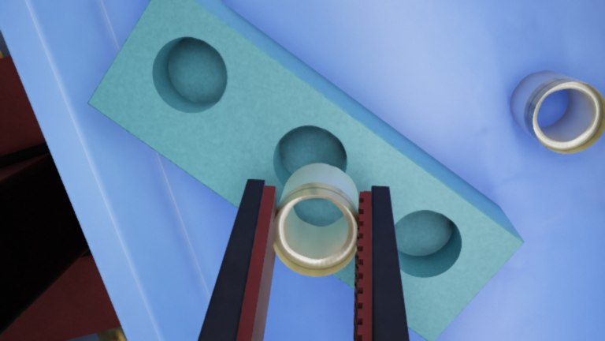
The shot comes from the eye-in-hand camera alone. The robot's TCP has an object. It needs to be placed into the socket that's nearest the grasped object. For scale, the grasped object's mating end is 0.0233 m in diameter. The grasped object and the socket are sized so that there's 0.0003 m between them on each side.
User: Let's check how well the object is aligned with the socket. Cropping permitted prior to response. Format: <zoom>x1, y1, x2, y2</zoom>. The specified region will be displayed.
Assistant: <zoom>210, 70, 410, 270</zoom>
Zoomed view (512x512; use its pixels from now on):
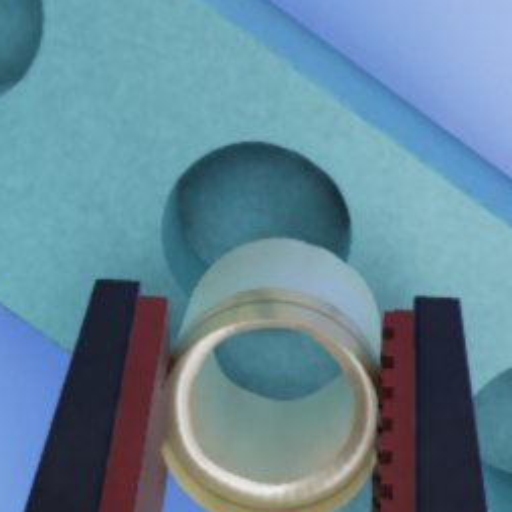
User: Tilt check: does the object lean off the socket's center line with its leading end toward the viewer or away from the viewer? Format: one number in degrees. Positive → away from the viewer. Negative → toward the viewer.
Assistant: -1
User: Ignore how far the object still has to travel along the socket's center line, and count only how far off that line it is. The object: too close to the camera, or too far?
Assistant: Too far
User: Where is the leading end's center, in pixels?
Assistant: (282, 330)
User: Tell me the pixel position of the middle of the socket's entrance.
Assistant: (255, 234)
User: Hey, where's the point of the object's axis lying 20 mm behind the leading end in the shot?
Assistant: (274, 391)
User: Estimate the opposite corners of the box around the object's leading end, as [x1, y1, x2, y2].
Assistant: [185, 236, 380, 420]
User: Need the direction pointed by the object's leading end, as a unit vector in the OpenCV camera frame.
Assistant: [0.07, -0.28, 0.96]
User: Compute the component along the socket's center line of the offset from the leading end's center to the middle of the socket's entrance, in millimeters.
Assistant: 11.4
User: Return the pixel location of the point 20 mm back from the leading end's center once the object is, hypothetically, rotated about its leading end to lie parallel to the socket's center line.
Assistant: (273, 388)
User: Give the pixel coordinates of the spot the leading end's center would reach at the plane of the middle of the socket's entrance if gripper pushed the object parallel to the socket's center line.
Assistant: (287, 302)
